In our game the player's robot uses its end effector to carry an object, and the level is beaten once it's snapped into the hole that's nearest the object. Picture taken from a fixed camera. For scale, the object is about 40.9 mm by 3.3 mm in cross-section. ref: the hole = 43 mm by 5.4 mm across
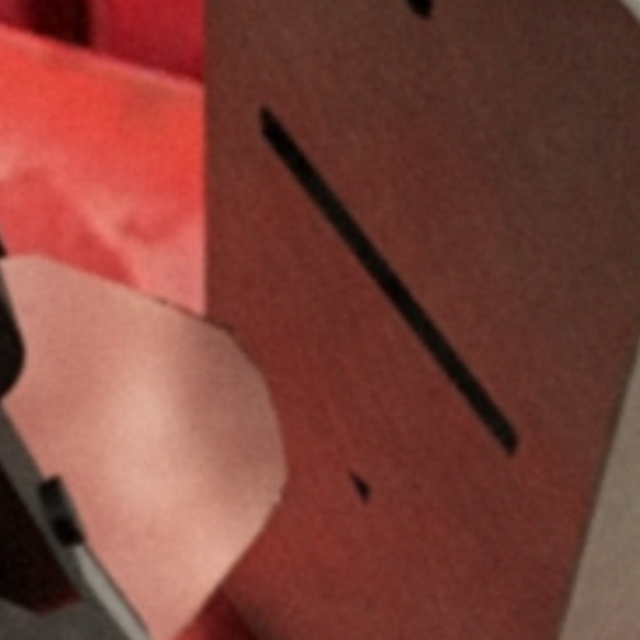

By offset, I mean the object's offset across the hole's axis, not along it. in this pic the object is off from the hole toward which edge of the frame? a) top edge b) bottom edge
b
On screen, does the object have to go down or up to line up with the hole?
Up
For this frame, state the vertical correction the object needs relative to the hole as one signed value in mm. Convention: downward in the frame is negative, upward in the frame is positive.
+5.1 mm
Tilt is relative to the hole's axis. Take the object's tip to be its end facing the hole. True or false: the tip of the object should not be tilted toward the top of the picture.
False
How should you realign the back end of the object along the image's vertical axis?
Tilt it down
